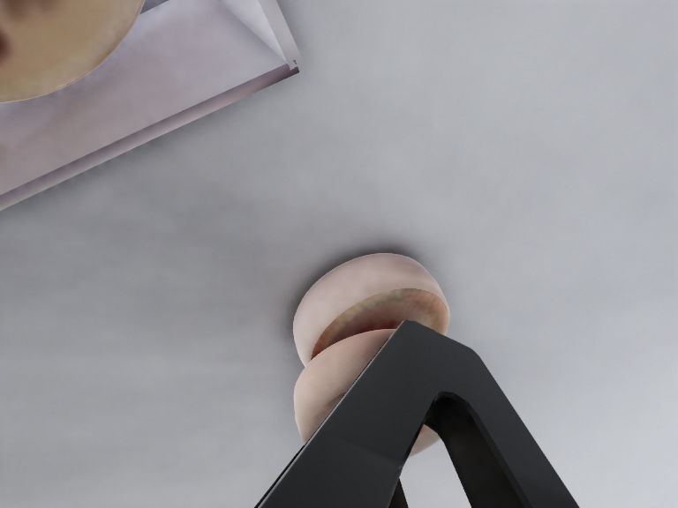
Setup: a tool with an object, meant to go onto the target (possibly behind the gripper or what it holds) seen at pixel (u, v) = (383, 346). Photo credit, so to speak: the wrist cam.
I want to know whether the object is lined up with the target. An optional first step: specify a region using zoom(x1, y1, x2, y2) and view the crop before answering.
zoom(240, 210, 530, 500)
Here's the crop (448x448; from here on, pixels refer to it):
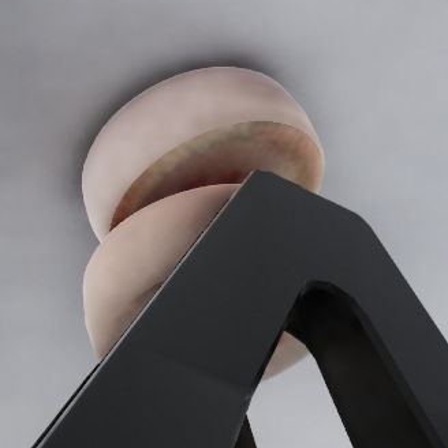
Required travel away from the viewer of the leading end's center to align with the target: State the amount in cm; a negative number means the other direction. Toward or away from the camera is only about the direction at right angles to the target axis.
-0.15
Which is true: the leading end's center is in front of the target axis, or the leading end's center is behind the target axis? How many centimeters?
0.15 cm behind
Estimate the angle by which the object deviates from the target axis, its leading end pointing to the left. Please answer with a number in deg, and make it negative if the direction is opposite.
-8
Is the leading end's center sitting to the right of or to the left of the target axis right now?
Left
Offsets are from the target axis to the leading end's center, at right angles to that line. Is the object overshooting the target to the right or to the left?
left
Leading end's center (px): [201, 256]
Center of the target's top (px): [221, 211]
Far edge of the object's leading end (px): [232, 314]
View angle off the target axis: 55°
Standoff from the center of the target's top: 0.30 cm
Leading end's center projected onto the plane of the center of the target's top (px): [190, 236]
